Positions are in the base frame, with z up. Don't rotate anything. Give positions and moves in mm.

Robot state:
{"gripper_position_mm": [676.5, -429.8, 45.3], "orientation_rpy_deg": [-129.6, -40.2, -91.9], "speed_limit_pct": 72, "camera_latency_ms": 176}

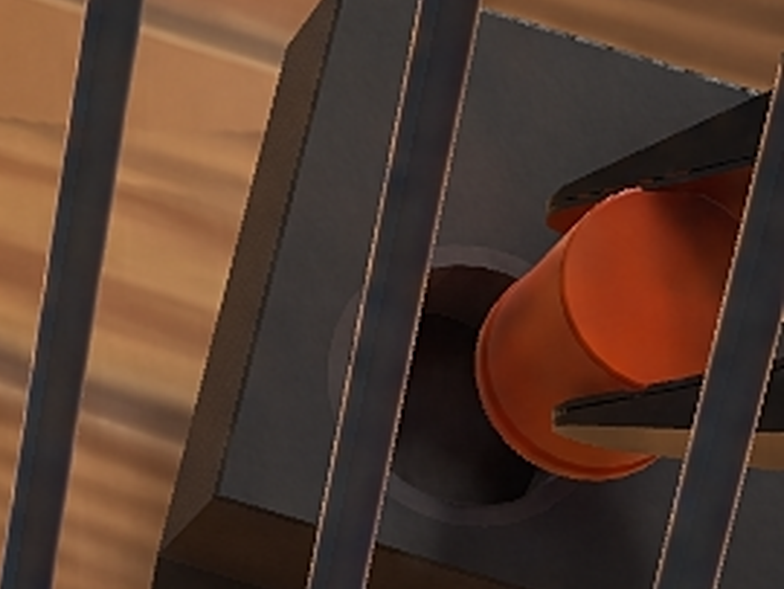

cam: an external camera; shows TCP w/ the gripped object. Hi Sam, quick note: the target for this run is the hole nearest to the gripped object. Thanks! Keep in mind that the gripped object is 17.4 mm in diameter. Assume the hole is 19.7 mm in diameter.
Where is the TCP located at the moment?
[676.5, -429.8, 45.3]
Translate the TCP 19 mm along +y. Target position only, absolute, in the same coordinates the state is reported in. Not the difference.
[676.5, -410.8, 45.3]
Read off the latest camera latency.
176 ms
